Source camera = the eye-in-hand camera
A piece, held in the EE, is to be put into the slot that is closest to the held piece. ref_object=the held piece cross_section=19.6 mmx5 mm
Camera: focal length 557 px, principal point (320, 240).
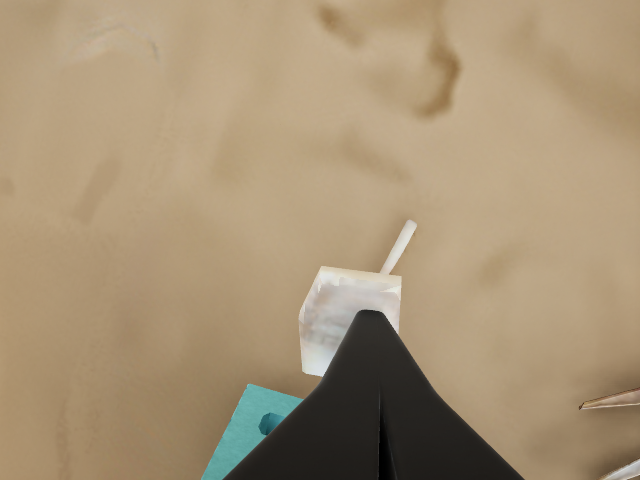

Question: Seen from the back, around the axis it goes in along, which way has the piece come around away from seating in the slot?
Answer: Counterclockwise
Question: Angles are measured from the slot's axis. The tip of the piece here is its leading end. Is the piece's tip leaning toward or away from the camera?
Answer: It's leaning away from the camera.
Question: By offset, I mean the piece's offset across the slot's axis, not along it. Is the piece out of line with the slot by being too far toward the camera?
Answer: Yes
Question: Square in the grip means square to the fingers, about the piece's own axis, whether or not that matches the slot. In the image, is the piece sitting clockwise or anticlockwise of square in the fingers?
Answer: clockwise
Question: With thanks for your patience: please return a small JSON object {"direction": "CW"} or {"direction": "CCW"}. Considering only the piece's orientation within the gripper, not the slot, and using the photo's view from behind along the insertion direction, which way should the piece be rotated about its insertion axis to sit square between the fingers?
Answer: {"direction": "CCW"}
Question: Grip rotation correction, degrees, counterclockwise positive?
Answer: +3°
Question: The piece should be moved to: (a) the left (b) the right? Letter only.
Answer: a
